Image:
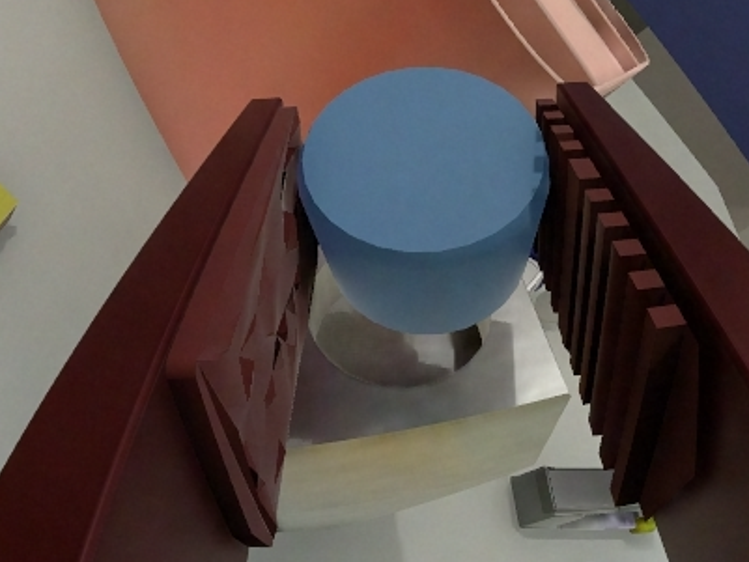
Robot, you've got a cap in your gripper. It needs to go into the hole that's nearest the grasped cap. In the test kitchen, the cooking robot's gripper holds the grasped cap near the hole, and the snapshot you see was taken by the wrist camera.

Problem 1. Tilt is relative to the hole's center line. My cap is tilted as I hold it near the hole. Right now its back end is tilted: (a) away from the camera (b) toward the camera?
b
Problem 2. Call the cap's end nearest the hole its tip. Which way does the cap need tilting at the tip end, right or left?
Left
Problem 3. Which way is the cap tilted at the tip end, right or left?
Right
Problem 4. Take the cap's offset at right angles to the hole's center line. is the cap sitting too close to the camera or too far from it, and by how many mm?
too close to the camera, 1.0 mm
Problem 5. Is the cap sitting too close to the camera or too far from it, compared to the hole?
Too close
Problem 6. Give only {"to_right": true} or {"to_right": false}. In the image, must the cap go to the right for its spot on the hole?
{"to_right": false}
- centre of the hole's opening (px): (399, 305)
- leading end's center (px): (428, 252)
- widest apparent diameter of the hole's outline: 185 px
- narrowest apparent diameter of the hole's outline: 152 px
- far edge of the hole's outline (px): (402, 234)
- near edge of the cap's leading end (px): (427, 339)
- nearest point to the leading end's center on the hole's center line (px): (399, 244)
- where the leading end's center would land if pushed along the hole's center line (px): (424, 311)
